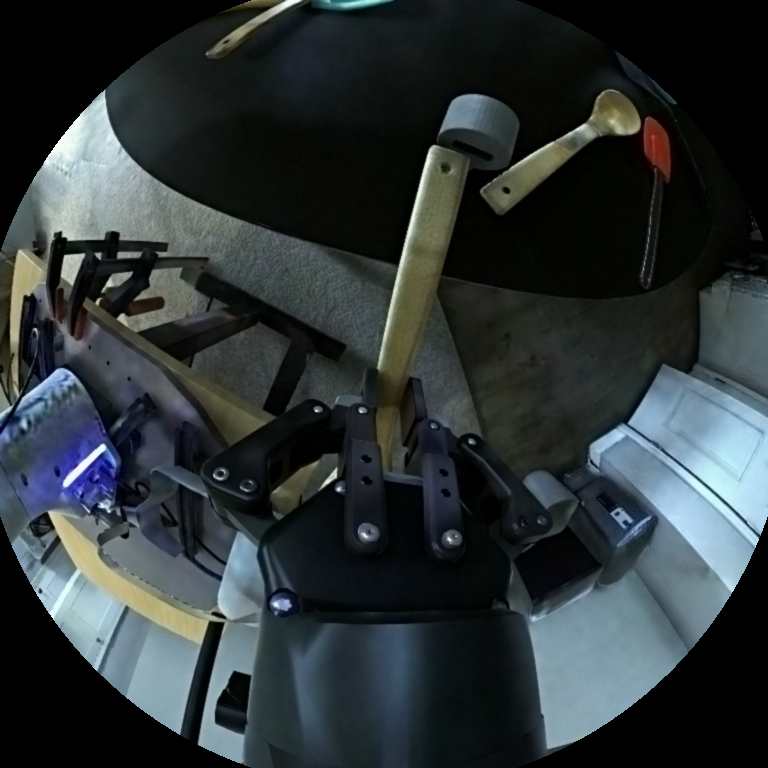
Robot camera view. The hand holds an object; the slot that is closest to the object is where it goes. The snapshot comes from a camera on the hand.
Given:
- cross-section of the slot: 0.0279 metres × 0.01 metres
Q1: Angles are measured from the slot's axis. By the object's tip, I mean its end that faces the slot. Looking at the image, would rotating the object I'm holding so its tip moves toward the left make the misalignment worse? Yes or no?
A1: Yes
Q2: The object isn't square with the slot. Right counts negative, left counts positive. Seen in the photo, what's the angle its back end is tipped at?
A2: -4°
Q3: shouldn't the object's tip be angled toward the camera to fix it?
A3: yes
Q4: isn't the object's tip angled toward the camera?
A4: no
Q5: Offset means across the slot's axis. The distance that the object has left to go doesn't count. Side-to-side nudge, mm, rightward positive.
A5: 13.2 mm
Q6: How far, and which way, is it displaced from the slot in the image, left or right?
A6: 13.2 mm left
